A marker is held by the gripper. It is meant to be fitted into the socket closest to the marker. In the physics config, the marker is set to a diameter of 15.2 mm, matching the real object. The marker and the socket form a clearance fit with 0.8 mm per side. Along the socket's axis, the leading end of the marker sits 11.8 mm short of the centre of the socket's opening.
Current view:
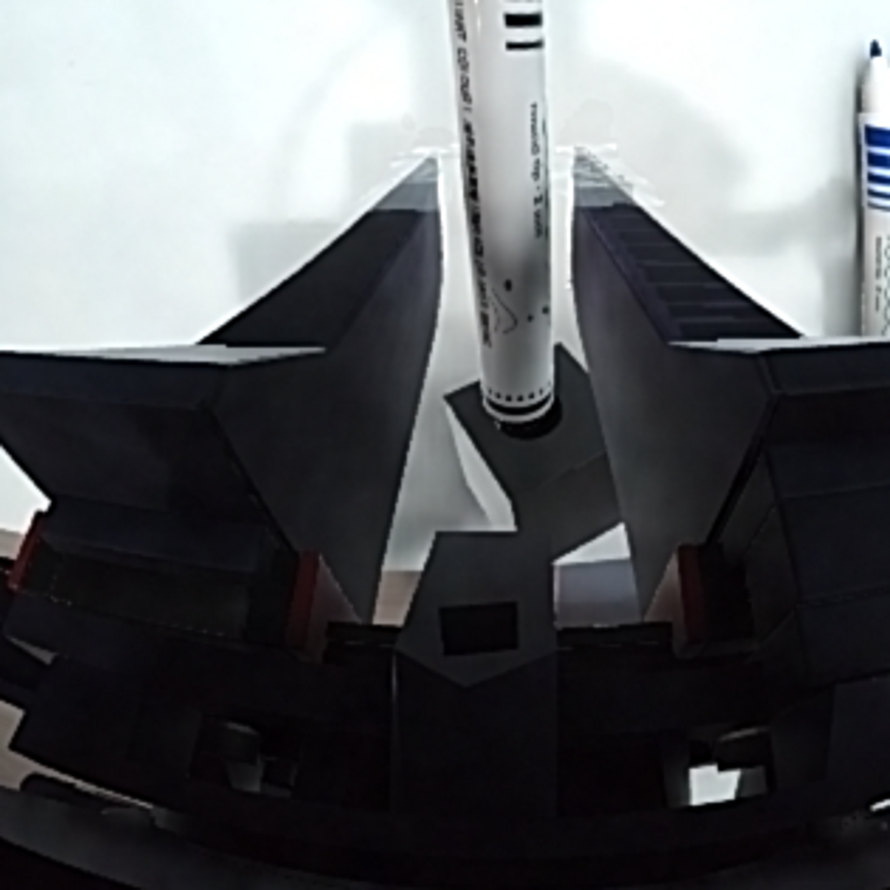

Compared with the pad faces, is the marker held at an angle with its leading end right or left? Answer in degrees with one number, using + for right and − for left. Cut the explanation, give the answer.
1
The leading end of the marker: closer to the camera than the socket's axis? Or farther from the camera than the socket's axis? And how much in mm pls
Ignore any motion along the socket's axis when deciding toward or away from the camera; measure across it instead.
Closer, 8.7 mm
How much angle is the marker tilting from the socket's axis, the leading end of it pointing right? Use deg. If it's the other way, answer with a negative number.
-4
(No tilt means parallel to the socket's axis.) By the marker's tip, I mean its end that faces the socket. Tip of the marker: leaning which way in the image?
Left
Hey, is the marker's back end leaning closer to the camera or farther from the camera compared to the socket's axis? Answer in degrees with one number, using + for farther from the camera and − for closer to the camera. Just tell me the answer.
4
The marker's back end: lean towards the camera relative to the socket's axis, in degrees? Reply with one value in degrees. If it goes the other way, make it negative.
-4
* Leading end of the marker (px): (518, 411)
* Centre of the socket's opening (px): (528, 412)
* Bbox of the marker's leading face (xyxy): [490, 391, 546, 432]
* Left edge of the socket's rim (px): (494, 417)
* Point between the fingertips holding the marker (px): (506, 177)
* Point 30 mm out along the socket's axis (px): (516, 325)
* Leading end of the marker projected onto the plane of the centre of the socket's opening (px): (523, 441)
